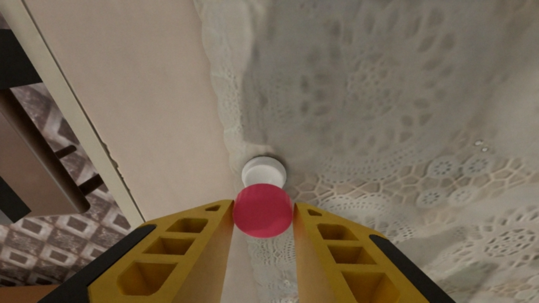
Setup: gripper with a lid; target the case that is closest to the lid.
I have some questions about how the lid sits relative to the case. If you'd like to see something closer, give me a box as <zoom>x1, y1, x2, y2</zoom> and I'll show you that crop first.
<zoom>180, 110, 330, 260</zoom>
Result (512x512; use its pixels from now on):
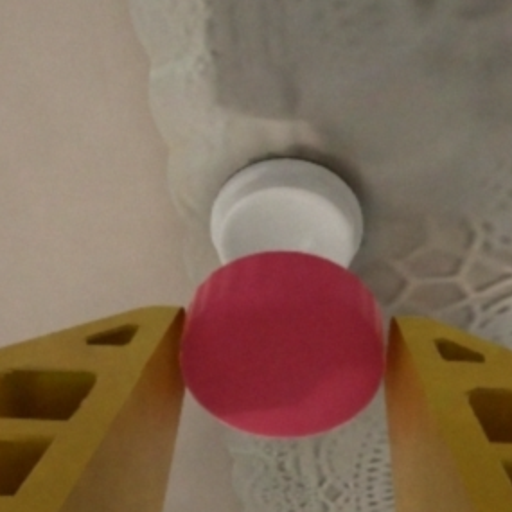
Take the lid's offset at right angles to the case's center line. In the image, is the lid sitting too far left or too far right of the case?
Right
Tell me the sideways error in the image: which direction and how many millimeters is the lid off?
Right, 0.7 mm
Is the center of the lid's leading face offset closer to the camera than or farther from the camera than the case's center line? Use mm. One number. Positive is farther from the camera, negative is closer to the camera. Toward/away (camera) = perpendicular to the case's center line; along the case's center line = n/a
-8.1
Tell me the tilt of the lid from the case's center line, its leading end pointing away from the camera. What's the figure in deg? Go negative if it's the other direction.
0
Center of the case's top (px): (285, 246)
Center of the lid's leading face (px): (284, 328)
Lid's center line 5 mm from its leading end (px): (282, 354)
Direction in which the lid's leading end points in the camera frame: [0.02, -0.47, 0.88]
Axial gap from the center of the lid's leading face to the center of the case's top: 30.3 mm
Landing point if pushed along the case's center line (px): (291, 211)
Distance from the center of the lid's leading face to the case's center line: 8.2 mm
